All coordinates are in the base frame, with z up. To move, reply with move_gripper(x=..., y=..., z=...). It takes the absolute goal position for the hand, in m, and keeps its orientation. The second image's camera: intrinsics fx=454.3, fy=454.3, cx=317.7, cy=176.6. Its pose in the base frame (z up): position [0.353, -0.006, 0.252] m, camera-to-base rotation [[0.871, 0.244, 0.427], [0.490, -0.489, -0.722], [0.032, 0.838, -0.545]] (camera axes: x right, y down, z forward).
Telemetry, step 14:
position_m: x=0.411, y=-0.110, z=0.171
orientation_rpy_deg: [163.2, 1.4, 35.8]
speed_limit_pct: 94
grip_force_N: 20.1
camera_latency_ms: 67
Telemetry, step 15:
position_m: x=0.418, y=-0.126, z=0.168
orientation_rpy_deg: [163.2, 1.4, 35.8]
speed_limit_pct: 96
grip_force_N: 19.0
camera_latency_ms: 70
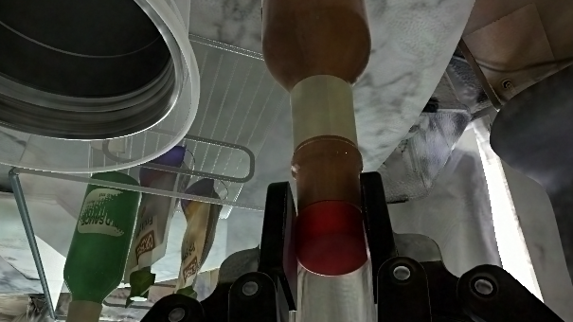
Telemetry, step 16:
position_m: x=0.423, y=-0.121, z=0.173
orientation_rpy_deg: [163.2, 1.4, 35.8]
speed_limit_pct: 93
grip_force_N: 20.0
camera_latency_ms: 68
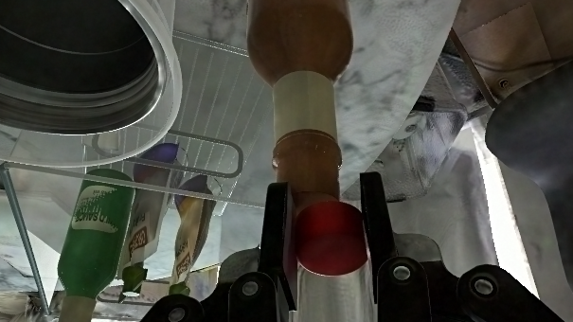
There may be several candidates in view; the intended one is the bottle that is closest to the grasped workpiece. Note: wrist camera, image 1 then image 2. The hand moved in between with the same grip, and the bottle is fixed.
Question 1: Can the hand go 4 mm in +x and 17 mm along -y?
move_gripper(x=0.427, y=-0.138, z=0.173)
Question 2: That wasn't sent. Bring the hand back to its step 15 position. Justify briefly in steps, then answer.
Now at x=0.423, y=-0.121, z=0.173
Move by x=-0.005, y=-0.005, z=-0.005
x: 0.423 - 0.005 = 0.418
y: -0.121 - 0.005 = -0.126
z: 0.173 - 0.005 = 0.168
Answer: move_gripper(x=0.418, y=-0.126, z=0.168)
